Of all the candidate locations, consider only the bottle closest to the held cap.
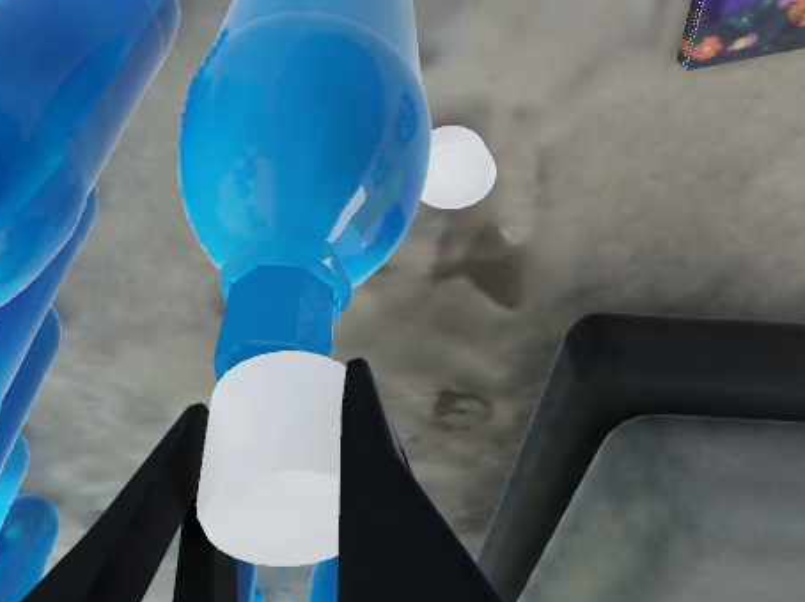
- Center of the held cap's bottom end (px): (289, 405)
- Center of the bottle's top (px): (272, 376)
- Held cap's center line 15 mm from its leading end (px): (288, 473)
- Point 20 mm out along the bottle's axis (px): (258, 468)
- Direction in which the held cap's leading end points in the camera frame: [-0.05, -0.54, 0.84]
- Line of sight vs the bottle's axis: 55.1°
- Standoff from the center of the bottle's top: 6.9 mm
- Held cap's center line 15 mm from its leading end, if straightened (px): (280, 478)
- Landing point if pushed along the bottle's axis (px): (292, 376)
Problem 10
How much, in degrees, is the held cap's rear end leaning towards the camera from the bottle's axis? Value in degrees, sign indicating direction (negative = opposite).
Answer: 6.9
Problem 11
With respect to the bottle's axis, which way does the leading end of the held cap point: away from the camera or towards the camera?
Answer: Away
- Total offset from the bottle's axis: 4.3 mm
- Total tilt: 8.2°
